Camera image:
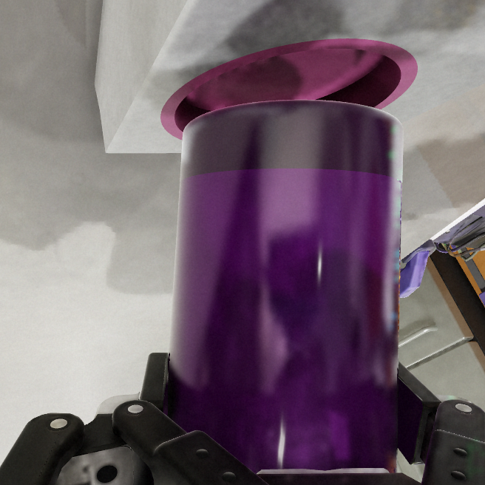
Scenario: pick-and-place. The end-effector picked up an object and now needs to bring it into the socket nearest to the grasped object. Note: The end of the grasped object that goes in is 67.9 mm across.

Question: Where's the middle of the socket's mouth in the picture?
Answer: (283, 107)
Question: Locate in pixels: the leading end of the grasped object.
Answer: (289, 131)
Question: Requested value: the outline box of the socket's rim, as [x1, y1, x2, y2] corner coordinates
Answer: [174, 49, 401, 143]
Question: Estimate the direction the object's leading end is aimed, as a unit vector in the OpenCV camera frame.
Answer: [0.03, -0.99, -0.13]
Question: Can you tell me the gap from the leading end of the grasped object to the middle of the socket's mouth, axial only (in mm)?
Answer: 9
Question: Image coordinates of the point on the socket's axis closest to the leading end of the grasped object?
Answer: (286, 135)
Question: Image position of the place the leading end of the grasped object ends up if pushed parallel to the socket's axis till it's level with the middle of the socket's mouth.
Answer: (285, 101)
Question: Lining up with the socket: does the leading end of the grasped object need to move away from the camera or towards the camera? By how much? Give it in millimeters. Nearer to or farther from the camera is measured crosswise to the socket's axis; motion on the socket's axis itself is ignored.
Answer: 4 mm away
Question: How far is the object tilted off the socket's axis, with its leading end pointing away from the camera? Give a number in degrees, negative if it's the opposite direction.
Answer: -3
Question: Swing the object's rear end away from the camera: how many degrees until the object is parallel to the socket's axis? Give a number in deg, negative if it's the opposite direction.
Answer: -3
